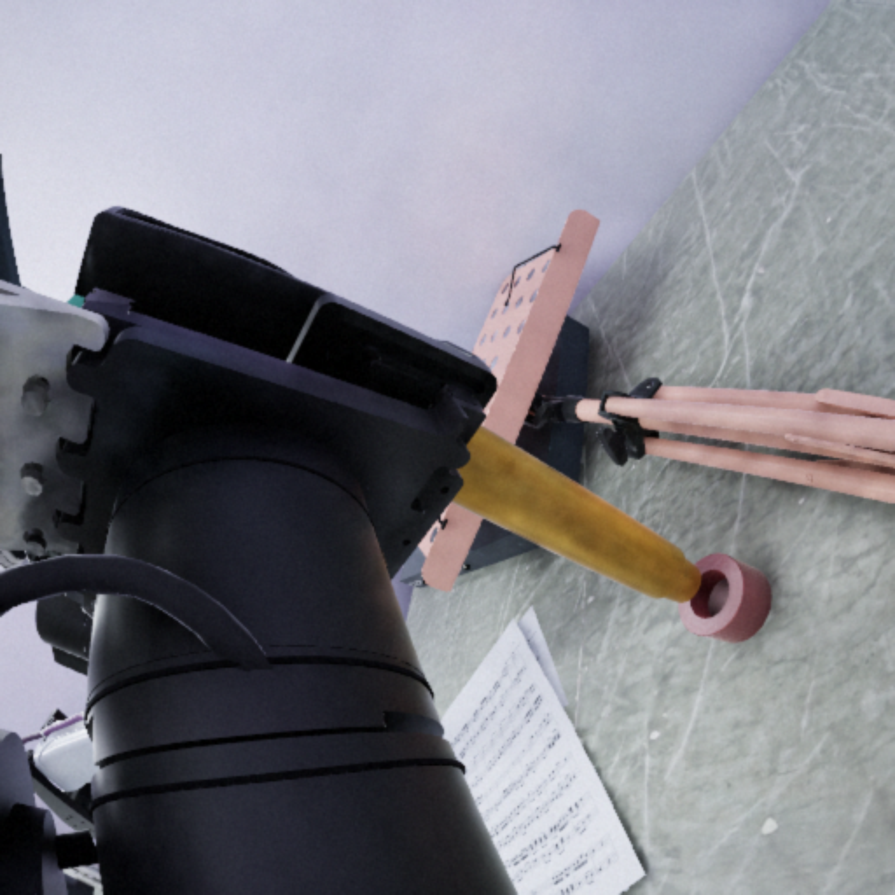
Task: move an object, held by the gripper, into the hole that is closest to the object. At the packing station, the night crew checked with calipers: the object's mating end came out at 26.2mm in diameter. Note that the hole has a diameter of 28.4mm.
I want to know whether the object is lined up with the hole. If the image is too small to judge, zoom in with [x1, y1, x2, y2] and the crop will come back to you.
[550, 480, 790, 720]
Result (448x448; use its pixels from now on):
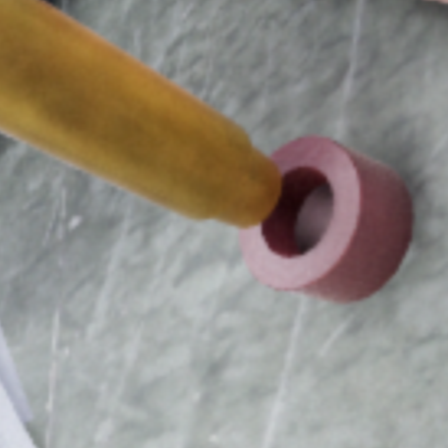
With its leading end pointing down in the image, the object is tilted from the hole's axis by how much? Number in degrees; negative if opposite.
6
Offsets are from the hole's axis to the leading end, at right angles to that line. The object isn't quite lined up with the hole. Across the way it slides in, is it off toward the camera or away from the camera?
away
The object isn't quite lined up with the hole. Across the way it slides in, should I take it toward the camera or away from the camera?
toward
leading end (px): (252, 192)
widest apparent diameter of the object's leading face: 78 px
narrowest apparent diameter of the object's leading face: 54 px
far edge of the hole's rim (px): (264, 200)
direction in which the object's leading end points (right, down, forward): [0.85, 0.47, 0.23]
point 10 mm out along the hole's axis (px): (277, 205)
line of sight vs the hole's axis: 39 deg
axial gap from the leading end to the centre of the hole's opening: 1.13 cm
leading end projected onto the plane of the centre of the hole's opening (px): (273, 200)
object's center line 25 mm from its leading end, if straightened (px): (199, 174)
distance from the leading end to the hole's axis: 1.05 cm
